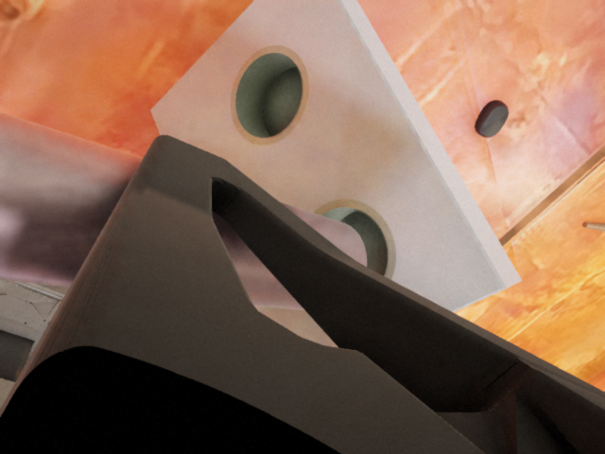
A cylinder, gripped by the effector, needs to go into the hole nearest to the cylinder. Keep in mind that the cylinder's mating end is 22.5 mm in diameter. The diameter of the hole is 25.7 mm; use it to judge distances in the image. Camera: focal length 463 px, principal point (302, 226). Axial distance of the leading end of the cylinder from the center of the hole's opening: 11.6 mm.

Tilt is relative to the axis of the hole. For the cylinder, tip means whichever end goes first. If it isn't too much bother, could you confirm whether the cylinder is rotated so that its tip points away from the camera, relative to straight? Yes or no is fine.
No

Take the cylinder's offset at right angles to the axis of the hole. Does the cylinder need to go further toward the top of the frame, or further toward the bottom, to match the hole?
Further toward the top

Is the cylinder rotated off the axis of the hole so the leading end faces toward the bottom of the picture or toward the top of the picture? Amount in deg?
down, 11 degrees

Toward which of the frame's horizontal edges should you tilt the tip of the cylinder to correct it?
Toward the top edge

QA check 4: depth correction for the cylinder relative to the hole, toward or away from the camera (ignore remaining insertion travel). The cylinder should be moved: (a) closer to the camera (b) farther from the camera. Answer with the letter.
b

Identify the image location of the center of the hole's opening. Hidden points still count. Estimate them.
(343, 254)

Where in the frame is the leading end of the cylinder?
(329, 266)

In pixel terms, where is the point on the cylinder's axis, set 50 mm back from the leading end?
(141, 226)

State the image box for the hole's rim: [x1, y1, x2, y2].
[303, 207, 387, 302]

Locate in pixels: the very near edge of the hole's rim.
(387, 250)

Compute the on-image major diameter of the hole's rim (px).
95 px

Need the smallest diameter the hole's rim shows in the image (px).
84 px

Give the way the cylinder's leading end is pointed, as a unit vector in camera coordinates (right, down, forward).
[0.68, 0.19, 0.70]

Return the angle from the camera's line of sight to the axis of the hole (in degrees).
28 degrees

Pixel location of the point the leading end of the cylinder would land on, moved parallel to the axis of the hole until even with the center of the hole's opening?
(351, 263)
